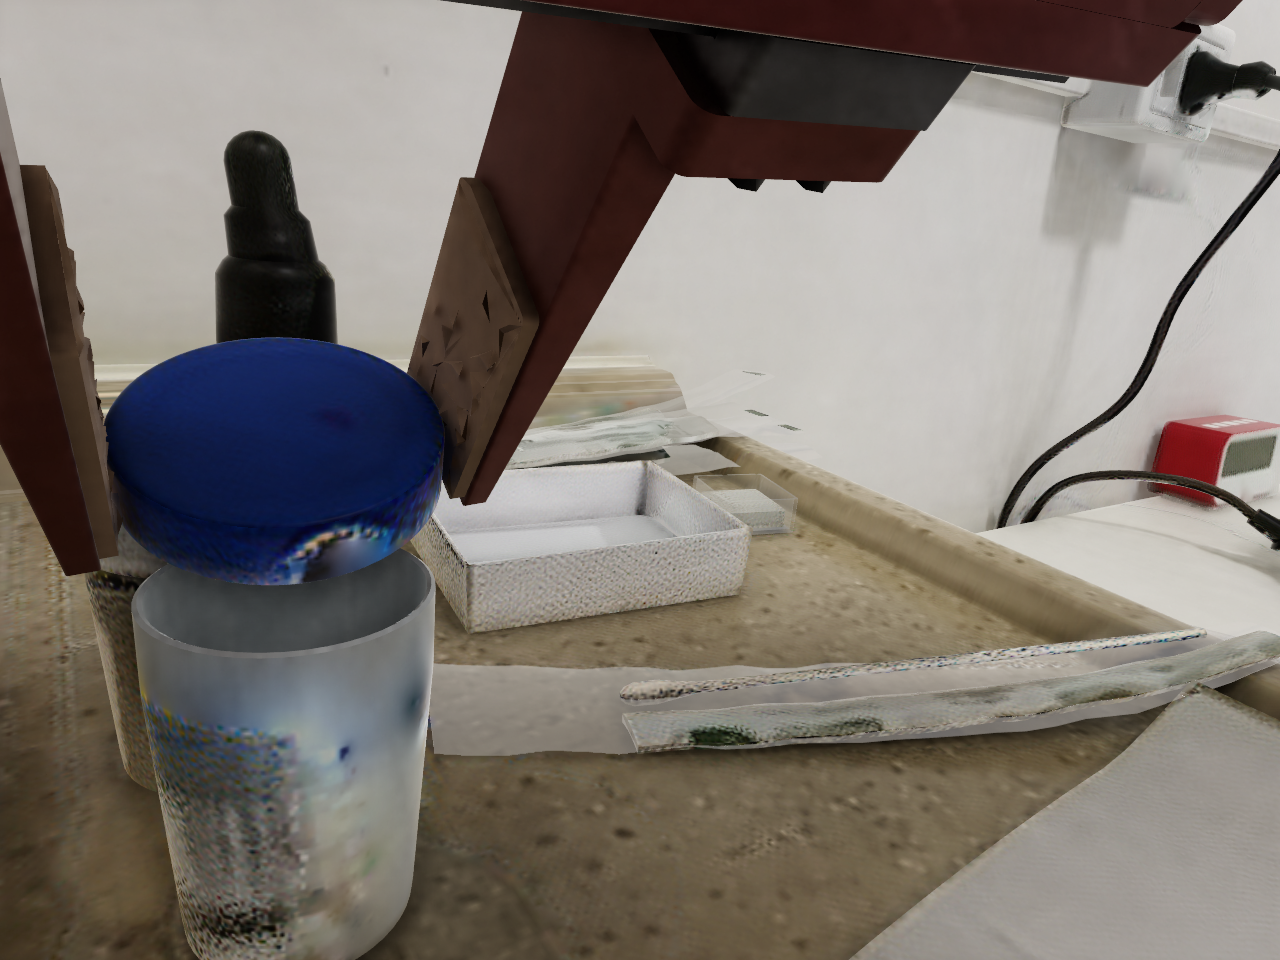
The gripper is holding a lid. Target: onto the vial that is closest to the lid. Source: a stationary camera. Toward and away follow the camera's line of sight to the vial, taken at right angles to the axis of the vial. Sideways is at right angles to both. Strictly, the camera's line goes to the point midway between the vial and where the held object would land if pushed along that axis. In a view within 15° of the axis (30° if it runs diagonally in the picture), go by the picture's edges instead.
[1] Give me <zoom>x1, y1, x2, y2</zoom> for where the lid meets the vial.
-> <zoom>0, 300, 500, 800</zoom>
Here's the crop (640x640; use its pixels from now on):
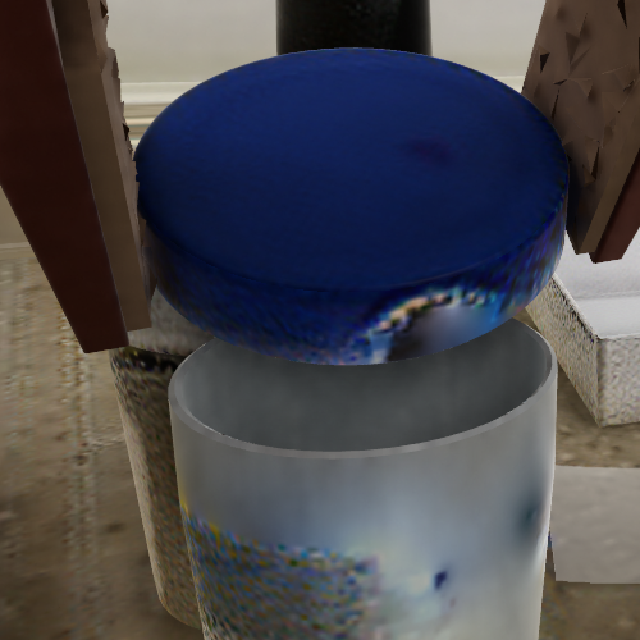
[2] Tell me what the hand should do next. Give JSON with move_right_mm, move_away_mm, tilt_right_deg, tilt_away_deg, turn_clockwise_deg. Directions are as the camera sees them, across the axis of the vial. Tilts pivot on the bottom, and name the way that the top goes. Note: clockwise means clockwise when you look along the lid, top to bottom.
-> {"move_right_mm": 0.2, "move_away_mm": -7.5, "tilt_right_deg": 1, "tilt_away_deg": 22, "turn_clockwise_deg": 0}
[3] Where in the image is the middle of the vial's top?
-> (374, 363)
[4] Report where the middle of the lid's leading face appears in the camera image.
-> (367, 225)
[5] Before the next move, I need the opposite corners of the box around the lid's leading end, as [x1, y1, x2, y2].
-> [143, 113, 564, 368]
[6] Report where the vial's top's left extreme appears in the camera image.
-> (166, 378)
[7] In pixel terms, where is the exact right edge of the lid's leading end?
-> (563, 218)
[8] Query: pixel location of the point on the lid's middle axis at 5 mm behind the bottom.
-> (365, 187)
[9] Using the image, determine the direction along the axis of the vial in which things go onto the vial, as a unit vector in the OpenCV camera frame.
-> [-0.09, 0.95, 0.31]
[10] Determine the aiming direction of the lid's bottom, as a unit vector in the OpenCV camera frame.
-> [-0.21, 0.76, 0.62]
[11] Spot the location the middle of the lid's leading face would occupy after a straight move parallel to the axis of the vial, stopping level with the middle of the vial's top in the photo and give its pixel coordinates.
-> (371, 333)
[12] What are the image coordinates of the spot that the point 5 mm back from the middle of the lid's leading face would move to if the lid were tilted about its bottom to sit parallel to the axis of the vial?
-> (365, 178)
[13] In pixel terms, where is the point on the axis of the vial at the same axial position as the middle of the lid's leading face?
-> (370, 249)
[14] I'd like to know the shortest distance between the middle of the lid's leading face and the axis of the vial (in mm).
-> 7.5
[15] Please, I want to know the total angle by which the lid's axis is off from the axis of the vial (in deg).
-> 22
